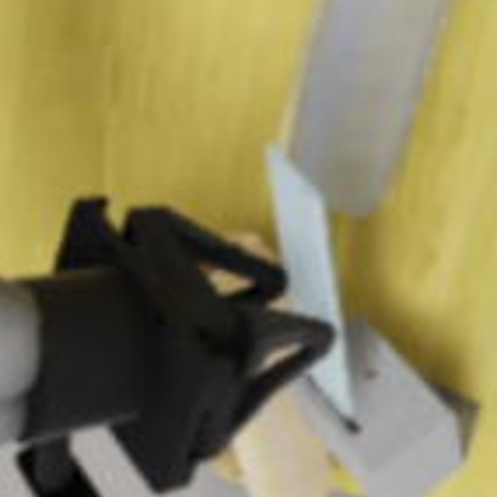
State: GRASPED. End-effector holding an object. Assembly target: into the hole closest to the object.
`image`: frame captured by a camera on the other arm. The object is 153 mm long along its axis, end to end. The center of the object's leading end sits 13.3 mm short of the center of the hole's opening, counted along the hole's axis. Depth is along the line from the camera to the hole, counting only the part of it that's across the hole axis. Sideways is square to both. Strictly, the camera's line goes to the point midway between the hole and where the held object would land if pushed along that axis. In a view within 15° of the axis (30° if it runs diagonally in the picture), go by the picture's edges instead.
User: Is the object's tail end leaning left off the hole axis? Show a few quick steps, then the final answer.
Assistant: Leading end at (325, 388)
50 mm back along its center line: (315, 329)
If it were straight, that would be at (305, 333)
The difference has a component of 10.5 px right
At about 2.21 px/mm, that's 10.5 / 2.21 = 4.8 mm
Its tail end leans asin(4.8 / 50) = 6° that way, so its leading end points left
So: No
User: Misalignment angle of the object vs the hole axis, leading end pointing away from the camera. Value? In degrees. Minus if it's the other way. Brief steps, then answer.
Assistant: If it were straight, the object would be seen about 31° from end-on
It's seen about 32° from end-on
Its tail end leans 32 - 31 = 1° away from the camera, so its leading end points toward the camera
So: -1
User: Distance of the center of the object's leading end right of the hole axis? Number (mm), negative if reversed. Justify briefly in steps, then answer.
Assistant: Leading end at (325, 388), hole at (331, 403)
Gap along the axis ≈ 13.3 mm
Pushed straight in, it lands at (330, 401)
Its miss has a component of 0.9 px left
Scale that way ≈ 1.99 px/mm
Offset = 0.9 / 1.99 = 0.5 mm
So: -0.5
